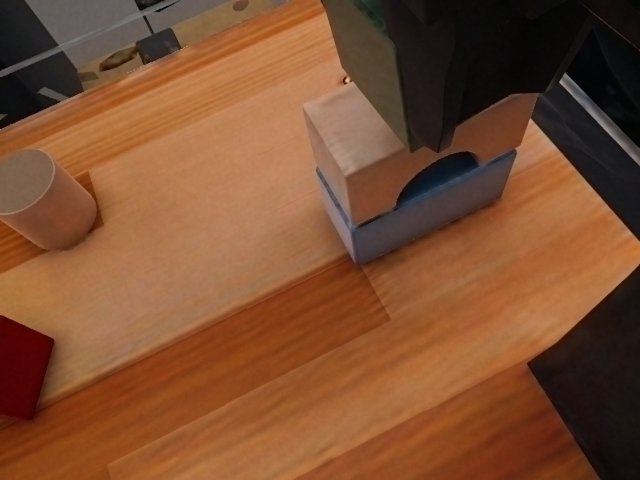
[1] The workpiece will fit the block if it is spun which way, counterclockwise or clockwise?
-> clockwise
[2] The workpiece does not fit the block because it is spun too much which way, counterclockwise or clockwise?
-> counterclockwise
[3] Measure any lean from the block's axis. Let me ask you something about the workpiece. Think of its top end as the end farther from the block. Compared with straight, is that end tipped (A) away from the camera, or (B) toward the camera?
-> B
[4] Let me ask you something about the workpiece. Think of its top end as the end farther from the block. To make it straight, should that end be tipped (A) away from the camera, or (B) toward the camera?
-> A
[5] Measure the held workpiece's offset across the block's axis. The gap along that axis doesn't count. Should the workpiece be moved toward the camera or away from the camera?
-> away from the camera
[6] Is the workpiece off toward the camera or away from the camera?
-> toward the camera
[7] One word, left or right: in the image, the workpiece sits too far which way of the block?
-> right
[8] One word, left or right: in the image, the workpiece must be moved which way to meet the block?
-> left
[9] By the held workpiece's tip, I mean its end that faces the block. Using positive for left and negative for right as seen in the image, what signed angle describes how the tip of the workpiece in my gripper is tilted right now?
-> -6°
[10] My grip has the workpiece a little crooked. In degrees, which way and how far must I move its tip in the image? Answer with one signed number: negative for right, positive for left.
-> 6°
